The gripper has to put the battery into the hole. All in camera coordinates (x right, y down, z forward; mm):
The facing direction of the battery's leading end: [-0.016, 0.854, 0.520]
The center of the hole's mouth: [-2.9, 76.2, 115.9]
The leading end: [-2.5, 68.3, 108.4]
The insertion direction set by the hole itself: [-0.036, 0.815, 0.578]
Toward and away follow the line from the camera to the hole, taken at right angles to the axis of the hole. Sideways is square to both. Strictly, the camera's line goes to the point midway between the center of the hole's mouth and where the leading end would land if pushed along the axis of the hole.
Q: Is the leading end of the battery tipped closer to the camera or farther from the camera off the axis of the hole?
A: Closer
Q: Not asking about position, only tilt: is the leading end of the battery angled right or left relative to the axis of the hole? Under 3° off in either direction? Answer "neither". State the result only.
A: neither
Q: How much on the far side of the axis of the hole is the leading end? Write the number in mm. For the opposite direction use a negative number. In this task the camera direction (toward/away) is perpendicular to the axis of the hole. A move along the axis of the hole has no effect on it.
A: -1.5
